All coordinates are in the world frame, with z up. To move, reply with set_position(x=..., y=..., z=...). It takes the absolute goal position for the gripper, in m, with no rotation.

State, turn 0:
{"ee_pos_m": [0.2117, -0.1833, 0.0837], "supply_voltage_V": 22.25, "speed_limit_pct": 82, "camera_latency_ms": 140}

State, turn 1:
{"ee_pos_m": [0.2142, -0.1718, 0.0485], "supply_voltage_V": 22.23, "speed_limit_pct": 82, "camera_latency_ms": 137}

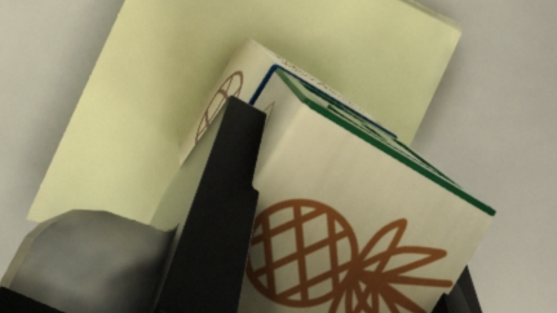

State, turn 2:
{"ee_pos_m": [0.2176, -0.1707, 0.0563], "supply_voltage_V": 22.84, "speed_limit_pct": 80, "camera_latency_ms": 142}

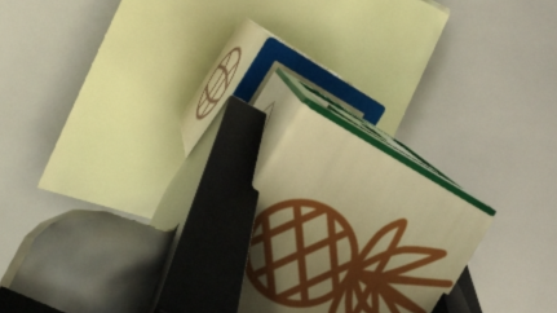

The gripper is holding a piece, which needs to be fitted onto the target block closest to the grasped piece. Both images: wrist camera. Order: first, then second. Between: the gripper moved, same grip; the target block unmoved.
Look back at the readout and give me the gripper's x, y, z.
[0.2176, -0.1707, 0.0563]
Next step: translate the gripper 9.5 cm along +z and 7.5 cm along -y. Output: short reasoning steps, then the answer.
Now at [0.2176, -0.1707, 0.0563]
Move by [0.0000, -0.0750, 0.0950]
x: 0.2176 + 0.0000 = 0.2176
y: -0.1707 - 0.0750 = -0.2457
z: 0.0563 + 0.0950 = 0.1513
Answer: set_position(x=0.2176, y=-0.2457, z=0.1513)
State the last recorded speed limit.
80%
